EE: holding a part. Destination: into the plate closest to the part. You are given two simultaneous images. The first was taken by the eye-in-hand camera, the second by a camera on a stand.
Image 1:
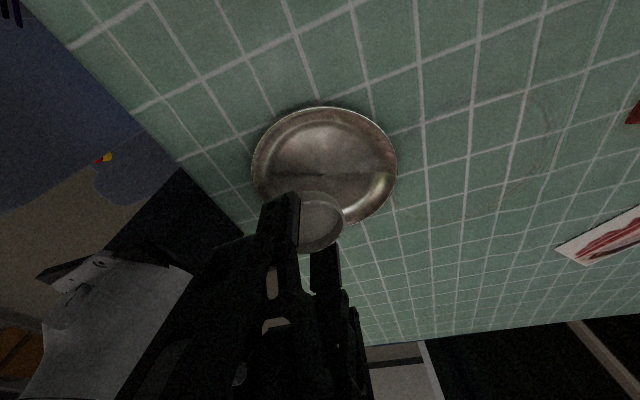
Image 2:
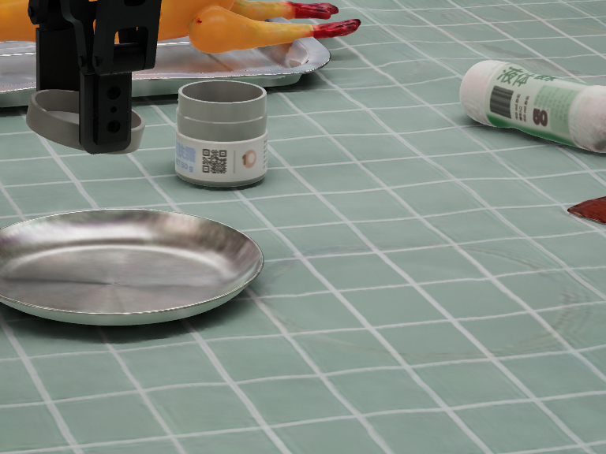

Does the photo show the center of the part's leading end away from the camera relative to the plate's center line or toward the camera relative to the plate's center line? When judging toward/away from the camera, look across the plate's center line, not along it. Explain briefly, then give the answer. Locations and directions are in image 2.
Image 2: leading end at [82, 133], plate at [111, 260]
Image 1: leading end at [306, 219], plate at [323, 182]
Let g be the gap along the axis, d the offset away from image 2's camera, and s the offset to the right in image 2
s ≈ -12.9 mm
In image 2 it looks 57.6 mm out along the axis: 0.94 g + 0.33 d = 57.6
In image 1 it looks 26.8 mm out along the axis: 0.58 g - 0.81 d - 0.07 s = 26.8
Solving: g = 57.9 mm, d = 9.5 mm
Final answer: Away
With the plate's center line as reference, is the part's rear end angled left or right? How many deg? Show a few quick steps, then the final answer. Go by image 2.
Leading end at [82, 133]
10 mm back along its center line: [87, 112]
If it were straight, that would be at [82, 112]
The difference has a component of 4.9 px right
At about 2.22 px/mm, that's 4.9 / 2.22 = 2.2 mm
Its rear end leans asin(2.2 / 10) = 13° that way, so its leading end points left
Final answer: 13° right
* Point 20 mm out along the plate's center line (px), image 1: [324, 195]
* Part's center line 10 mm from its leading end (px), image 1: [309, 228]
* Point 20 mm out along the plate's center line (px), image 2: [111, 219]
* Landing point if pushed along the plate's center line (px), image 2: [82, 254]
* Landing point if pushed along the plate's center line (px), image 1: [308, 175]
